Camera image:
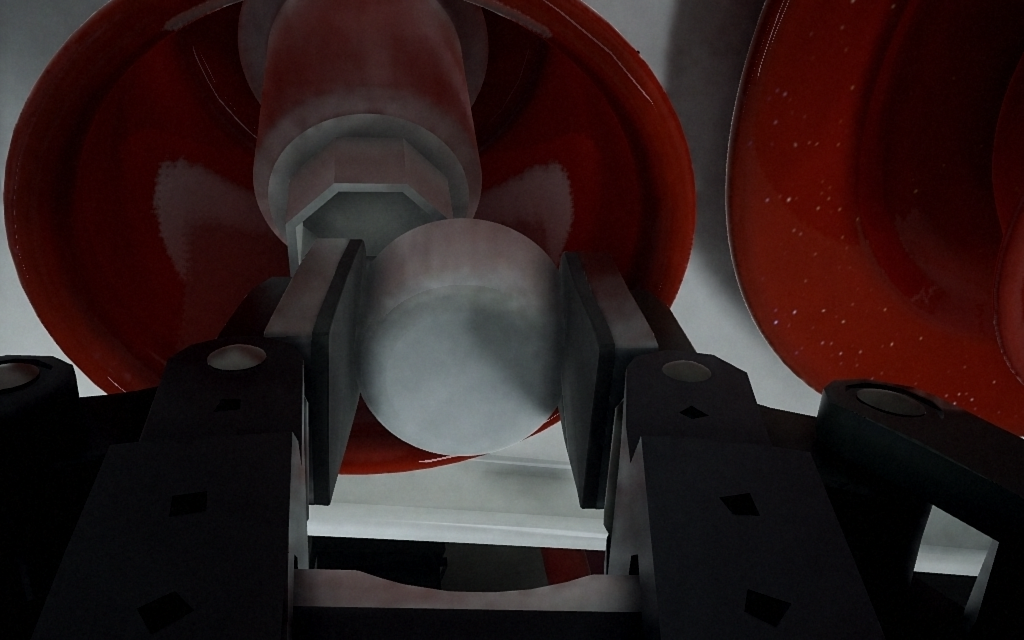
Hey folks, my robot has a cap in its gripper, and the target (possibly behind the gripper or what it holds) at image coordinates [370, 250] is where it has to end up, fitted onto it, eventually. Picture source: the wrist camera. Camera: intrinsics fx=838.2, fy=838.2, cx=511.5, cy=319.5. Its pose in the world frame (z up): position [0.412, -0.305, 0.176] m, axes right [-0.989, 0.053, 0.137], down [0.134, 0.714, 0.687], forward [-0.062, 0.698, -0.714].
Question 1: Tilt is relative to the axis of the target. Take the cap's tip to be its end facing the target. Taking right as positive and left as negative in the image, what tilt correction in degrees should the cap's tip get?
-5°
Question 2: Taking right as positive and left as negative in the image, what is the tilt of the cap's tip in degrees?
5°
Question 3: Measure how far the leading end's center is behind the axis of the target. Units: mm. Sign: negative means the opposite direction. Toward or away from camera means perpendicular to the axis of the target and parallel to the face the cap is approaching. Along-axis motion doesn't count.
6.3
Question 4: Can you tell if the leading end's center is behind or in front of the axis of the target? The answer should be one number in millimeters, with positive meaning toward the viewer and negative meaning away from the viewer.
-6.3
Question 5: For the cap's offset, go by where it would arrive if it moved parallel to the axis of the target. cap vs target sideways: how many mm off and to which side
13.1 mm, right
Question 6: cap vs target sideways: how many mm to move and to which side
13.1 mm, left
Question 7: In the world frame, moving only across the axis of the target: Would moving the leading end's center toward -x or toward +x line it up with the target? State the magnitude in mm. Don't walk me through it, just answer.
+x, 12.6 mm
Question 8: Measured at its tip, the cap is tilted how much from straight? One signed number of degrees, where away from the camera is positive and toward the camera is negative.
+16°
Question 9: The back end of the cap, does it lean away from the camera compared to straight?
No
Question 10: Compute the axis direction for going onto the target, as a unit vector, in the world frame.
[0.00, 0.00, -1.00]
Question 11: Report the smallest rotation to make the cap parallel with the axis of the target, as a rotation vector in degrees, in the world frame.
[-16, -4, 0]
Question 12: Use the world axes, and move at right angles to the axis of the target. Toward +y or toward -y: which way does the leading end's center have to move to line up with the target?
-y
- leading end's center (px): [463, 318]
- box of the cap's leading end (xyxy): [355, 218, 569, 407]
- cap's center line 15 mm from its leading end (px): [463, 371]
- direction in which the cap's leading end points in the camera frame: [-0.05, -0.47, 0.88]
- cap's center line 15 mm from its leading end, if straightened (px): [474, 393]
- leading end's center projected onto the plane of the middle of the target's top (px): [457, 275]
